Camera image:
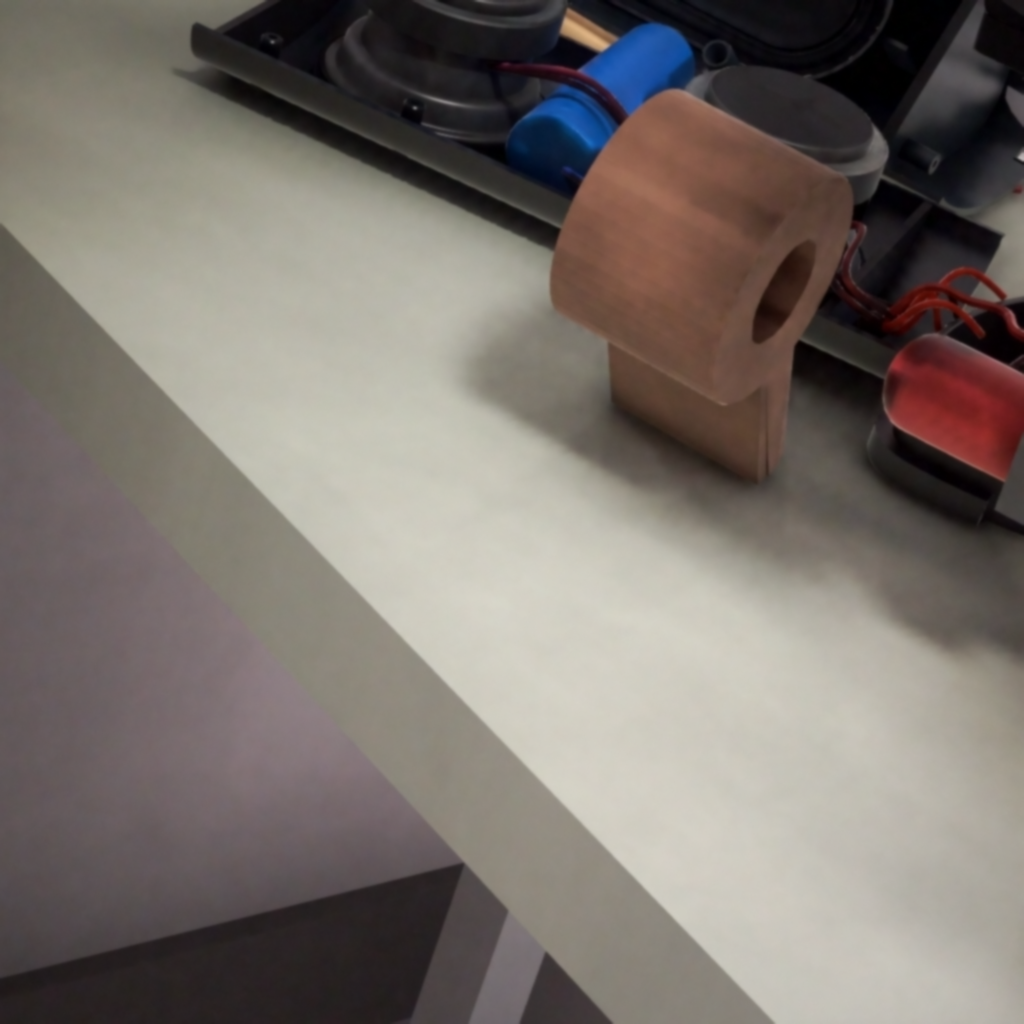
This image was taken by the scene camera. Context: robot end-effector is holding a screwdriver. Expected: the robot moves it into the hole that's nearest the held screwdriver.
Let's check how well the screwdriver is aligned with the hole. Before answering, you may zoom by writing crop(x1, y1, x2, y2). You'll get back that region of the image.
crop(554, 130, 1024, 600)
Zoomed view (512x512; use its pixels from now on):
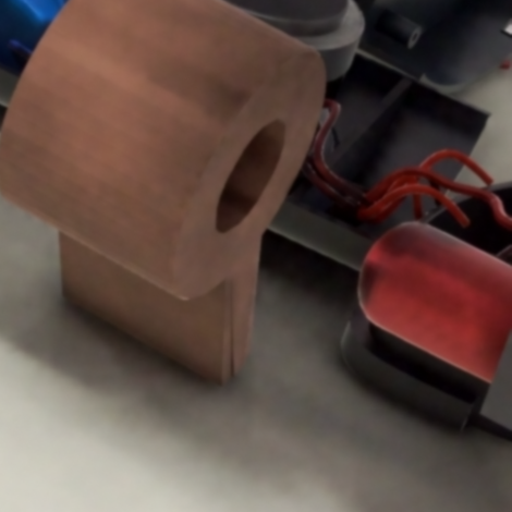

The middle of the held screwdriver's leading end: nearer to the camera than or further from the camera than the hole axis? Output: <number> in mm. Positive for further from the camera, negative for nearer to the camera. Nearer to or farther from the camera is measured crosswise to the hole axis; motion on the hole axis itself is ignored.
0.5

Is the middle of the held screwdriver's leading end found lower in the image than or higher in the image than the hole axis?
Lower

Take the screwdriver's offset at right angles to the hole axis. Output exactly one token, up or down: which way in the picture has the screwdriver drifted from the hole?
down
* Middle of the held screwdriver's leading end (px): (369, 257)
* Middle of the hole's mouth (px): (250, 176)
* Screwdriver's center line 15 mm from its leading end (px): (450, 300)
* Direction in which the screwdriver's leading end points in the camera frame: [-0.81, -0.47, 0.34]
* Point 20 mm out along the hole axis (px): (355, 233)

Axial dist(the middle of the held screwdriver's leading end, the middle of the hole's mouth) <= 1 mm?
No
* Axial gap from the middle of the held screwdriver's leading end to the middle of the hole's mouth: 23.7 mm
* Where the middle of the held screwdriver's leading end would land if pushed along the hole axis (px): (244, 188)
